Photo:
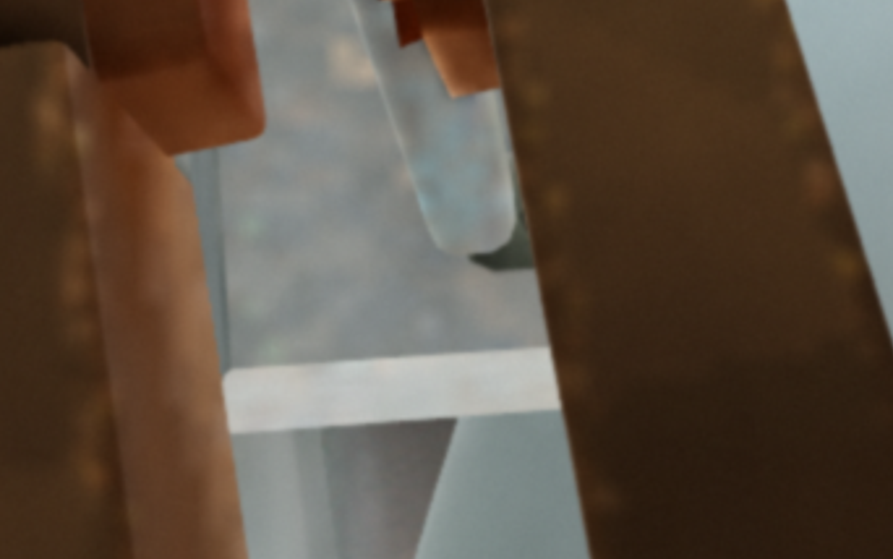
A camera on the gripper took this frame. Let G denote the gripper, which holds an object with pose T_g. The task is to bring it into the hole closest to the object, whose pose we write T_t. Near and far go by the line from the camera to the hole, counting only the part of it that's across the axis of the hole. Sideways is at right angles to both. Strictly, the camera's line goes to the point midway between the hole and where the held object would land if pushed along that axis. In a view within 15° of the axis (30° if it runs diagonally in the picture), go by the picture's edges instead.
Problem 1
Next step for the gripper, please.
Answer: Swing the object's tail end 8° right and 10° away from the camera, pivoting on its leading end. Move the object 3 mm right and 9 mm away from the camera. Then guide it straight in.

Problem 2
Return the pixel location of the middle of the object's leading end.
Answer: (471, 208)

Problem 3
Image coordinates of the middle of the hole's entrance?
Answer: (511, 210)

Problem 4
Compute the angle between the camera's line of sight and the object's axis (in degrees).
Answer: 11

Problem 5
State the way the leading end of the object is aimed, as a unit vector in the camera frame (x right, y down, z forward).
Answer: [0.03, 0.37, 0.93]

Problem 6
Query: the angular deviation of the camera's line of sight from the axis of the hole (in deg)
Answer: 18

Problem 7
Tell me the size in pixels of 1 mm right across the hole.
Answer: 10.9

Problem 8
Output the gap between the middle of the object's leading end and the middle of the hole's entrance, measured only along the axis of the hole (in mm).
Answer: 22

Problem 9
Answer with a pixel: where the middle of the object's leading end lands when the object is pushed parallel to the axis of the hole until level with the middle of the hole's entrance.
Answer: (436, 274)

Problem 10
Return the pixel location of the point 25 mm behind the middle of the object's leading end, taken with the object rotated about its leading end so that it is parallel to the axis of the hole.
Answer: (517, 121)
